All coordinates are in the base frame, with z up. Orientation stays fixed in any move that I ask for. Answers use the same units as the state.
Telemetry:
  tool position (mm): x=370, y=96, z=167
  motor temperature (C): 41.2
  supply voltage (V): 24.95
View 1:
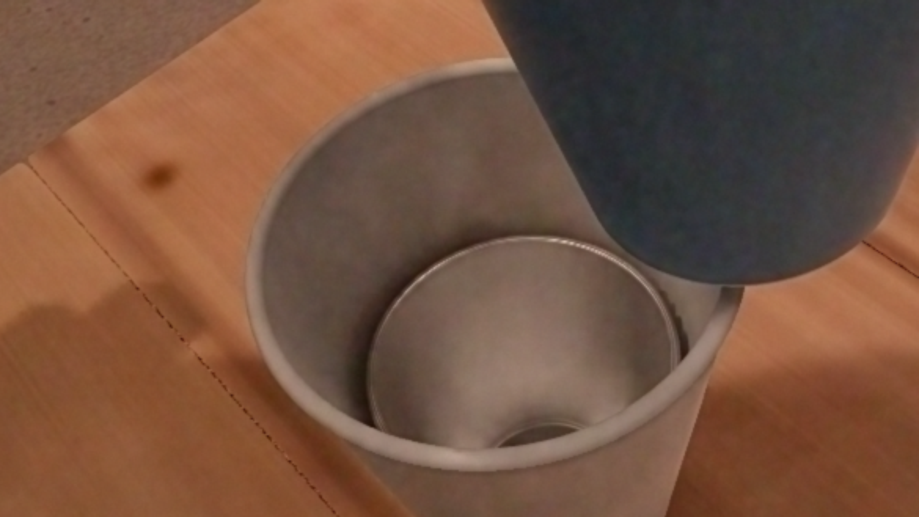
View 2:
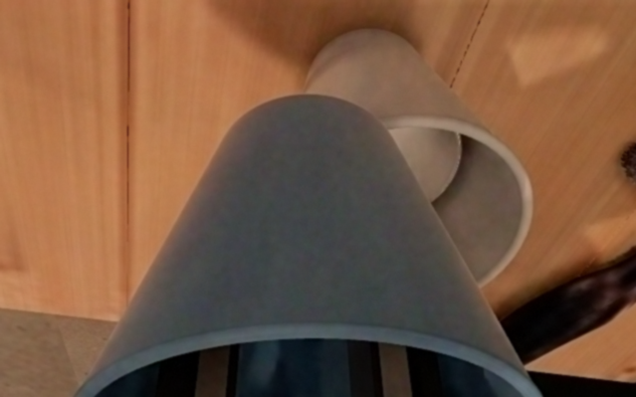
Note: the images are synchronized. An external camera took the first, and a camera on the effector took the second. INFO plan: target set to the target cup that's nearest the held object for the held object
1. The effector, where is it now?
x=370, y=96, z=167
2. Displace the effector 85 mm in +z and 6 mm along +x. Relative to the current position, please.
x=6, y=0, z=85
